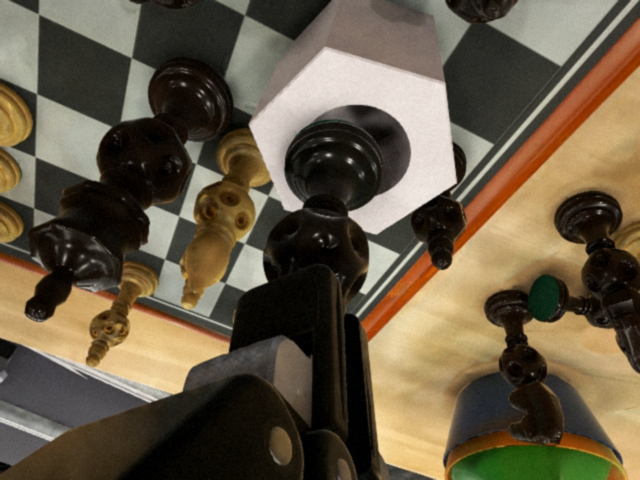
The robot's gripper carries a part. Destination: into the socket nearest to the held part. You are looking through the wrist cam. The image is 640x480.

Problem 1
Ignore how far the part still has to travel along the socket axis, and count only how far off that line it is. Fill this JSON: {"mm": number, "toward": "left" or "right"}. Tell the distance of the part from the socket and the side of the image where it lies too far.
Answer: {"mm": 6.1, "toward": "left"}
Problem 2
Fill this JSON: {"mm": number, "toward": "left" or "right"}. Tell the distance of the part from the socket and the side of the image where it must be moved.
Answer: {"mm": 6.1, "toward": "right"}
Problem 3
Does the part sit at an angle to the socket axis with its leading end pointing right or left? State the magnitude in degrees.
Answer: 0°
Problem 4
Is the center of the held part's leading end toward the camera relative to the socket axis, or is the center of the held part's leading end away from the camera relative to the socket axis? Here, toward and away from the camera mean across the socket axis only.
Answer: Away
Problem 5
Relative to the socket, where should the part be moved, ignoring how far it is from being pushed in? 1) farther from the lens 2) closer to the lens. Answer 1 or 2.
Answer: 2
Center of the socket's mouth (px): (354, 155)
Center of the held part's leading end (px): (333, 162)
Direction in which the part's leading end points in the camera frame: [0.12, -0.67, 0.74]
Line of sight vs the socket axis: 32°
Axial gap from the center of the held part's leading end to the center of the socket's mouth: 1.5 mm
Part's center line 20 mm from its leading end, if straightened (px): (327, 199)
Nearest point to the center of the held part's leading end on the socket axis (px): (353, 157)
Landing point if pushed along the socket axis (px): (334, 160)
